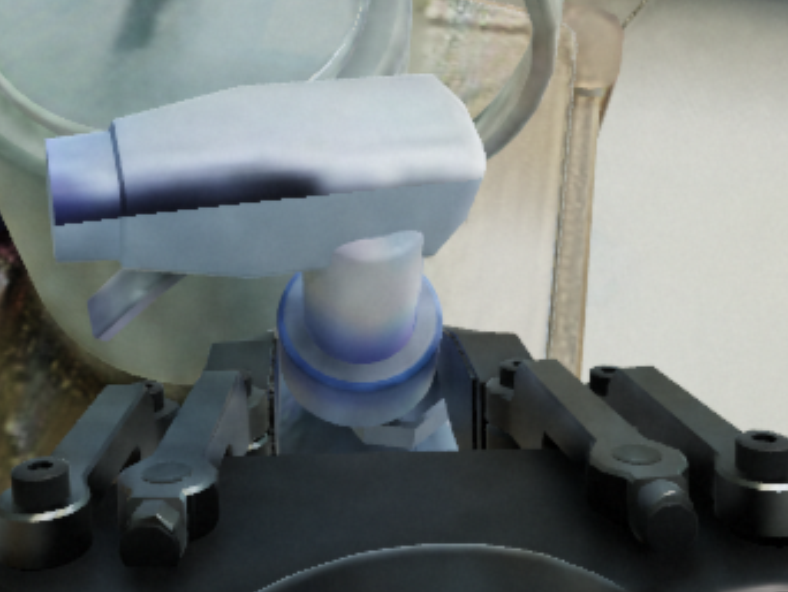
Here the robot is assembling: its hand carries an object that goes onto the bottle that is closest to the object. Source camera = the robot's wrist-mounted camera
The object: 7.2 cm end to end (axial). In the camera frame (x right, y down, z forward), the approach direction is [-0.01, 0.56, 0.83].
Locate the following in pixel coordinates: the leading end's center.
(358, 353)
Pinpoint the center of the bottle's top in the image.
(395, 368)
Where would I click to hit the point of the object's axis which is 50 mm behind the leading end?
(365, 209)
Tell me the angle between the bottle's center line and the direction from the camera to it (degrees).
23°
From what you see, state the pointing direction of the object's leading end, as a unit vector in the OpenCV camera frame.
[-0.02, 0.63, 0.77]
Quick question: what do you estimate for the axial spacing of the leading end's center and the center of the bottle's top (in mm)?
6.7 mm
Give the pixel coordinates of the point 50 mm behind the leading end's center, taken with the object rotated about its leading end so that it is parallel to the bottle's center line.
(361, 232)
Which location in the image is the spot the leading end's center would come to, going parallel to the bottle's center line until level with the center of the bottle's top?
(357, 366)
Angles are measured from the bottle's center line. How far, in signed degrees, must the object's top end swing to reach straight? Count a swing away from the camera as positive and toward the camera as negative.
-5°
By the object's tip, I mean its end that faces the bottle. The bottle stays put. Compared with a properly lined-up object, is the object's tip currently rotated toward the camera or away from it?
The tip is rotated 5° toward the camera.
